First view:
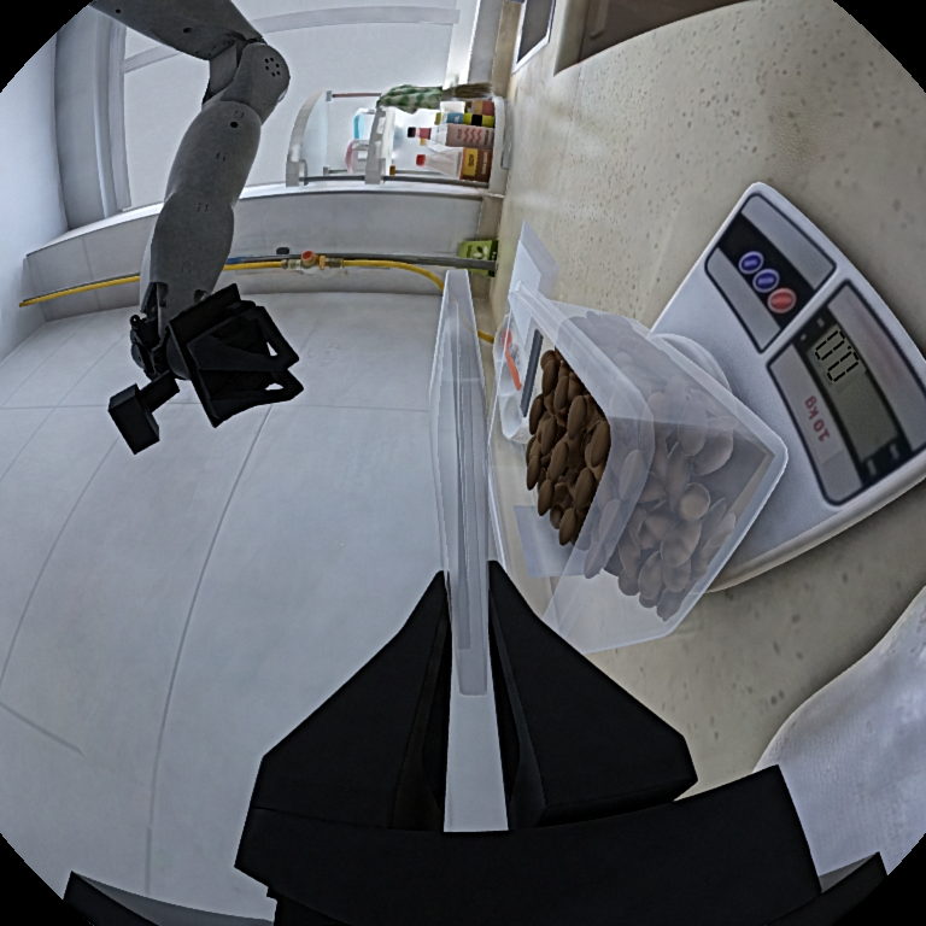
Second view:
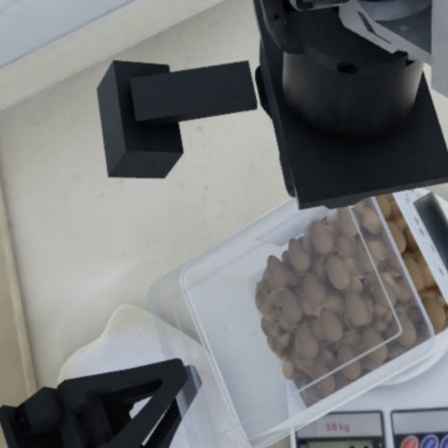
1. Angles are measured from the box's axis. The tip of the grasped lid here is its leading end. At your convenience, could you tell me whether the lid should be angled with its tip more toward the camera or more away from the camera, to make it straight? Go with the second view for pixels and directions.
Away
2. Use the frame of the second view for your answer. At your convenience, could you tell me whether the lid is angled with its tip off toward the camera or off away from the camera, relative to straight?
Toward
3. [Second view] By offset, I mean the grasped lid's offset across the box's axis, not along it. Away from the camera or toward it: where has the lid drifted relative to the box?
Away from it
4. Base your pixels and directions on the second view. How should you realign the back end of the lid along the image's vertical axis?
Tilt it down
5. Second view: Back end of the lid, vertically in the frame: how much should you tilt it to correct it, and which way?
8.8°, down
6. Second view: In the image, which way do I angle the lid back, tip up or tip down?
Tip up
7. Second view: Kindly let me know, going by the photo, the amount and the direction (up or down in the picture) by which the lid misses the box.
Down, 12.7 mm
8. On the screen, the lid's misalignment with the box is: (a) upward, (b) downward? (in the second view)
(b) downward
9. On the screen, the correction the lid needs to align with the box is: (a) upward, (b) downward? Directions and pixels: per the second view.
(a) upward
